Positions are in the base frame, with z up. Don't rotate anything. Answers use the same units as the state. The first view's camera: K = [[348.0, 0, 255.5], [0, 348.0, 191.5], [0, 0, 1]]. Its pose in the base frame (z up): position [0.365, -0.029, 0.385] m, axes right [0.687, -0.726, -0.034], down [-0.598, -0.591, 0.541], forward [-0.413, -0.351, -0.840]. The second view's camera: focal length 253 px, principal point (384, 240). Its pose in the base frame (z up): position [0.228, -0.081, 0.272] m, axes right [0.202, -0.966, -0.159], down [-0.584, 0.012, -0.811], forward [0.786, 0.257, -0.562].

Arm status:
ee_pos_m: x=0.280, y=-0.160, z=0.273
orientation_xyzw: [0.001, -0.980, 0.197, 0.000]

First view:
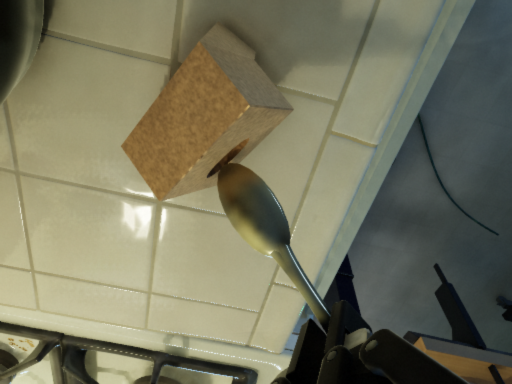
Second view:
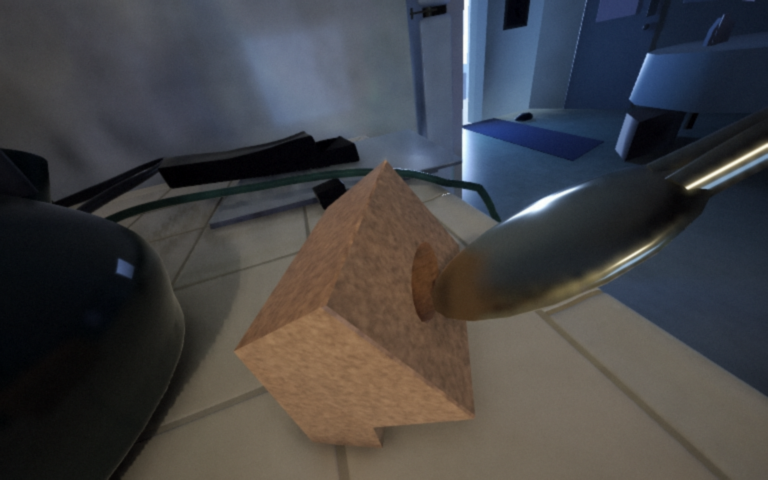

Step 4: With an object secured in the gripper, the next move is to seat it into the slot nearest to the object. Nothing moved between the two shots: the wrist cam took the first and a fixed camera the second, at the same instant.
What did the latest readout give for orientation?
[0.001, -0.980, 0.197, 0.000]
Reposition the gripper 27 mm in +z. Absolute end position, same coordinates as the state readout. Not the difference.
x=0.280, y=-0.160, z=0.300
